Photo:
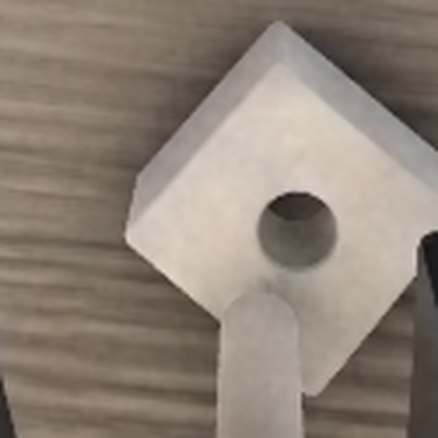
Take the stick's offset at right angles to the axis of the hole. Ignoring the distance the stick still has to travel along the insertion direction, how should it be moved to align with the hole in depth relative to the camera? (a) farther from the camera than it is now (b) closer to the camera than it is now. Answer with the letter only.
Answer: b
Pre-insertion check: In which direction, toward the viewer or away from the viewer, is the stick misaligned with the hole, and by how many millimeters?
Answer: Away from the viewer, 9.4 mm
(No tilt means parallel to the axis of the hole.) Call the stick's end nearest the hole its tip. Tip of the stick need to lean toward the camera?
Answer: No
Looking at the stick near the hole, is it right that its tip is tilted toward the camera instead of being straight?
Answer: Yes
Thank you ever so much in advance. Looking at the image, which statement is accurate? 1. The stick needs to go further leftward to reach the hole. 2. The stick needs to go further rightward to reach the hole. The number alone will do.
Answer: 2
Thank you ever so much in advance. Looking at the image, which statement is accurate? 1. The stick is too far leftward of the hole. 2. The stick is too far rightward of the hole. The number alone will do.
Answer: 1
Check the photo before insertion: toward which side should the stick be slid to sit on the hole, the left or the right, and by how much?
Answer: The right, 4.7 mm
